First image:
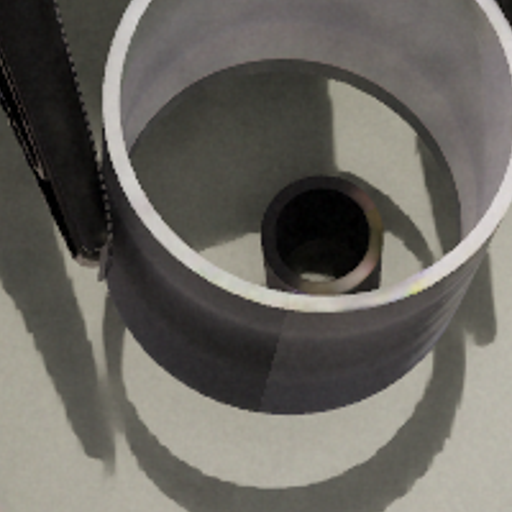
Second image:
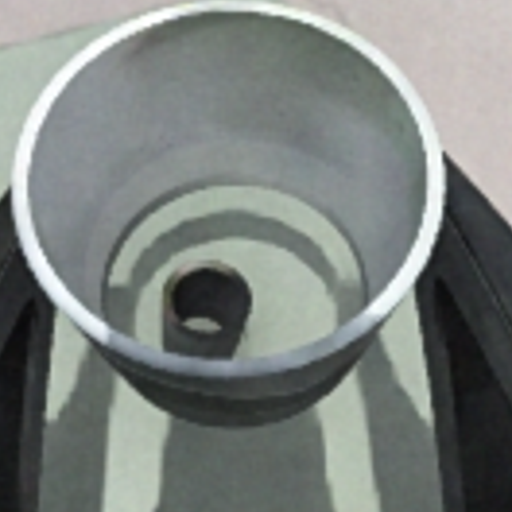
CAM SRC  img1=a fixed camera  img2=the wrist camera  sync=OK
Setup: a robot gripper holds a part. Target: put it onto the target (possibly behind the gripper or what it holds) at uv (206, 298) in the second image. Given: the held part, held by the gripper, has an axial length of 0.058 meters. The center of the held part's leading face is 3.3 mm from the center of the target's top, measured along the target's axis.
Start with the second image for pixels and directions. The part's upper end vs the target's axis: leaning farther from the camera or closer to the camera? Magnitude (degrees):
Closer, 4 deg
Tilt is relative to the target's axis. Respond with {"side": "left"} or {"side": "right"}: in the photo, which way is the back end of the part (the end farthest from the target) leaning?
{"side": "left"}
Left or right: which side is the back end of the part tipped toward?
Left
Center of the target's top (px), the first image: [322, 234]
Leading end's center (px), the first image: [286, 234]
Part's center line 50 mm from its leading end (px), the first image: [314, 125]
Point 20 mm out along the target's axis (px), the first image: [321, 204]
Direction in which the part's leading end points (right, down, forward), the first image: [-0.16, 0.26, 0.95]
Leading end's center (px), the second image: [234, 296]
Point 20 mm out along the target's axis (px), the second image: [213, 262]
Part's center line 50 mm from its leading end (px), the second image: [228, 190]
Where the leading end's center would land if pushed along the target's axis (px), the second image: [233, 301]
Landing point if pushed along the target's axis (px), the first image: [286, 239]
